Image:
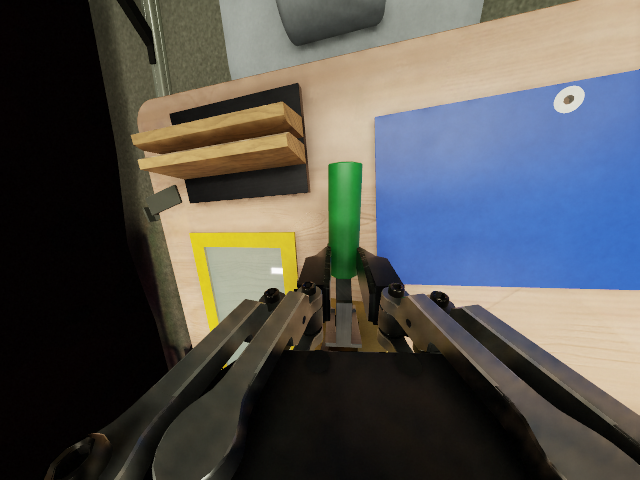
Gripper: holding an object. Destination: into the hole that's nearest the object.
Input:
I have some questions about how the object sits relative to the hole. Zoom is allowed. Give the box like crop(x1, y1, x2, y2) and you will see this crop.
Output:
crop(200, 140, 520, 460)
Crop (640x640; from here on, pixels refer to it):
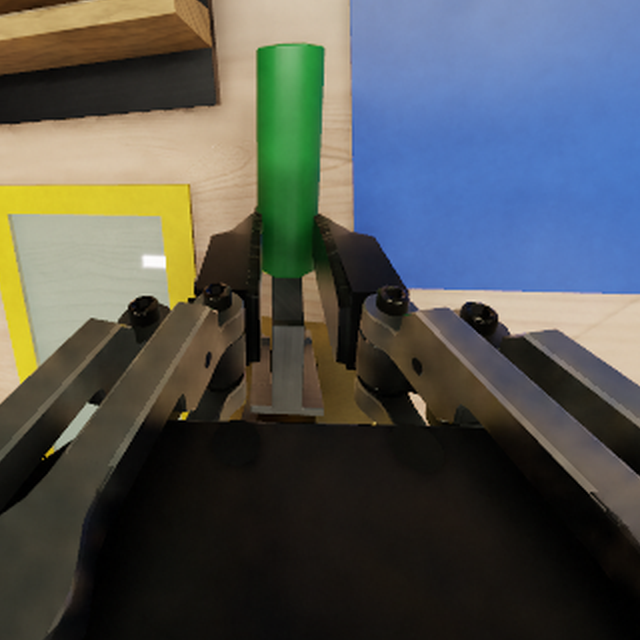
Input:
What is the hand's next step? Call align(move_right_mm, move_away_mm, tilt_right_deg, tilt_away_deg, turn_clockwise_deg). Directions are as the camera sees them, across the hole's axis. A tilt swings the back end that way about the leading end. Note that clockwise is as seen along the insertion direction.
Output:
align(-0.1, -0.2, 0, 1, 9)
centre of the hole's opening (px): (283, 386)
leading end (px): (284, 371)
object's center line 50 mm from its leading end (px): (286, 248)
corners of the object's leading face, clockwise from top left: (254, 337), (309, 338), (323, 416), (250, 413)
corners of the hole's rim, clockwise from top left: (260, 348), (317, 356), (314, 437), (239, 424)
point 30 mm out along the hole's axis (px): (284, 315)
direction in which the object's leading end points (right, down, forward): [0.01, 0.97, 0.26]
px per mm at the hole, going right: 2.6
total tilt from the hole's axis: 1°
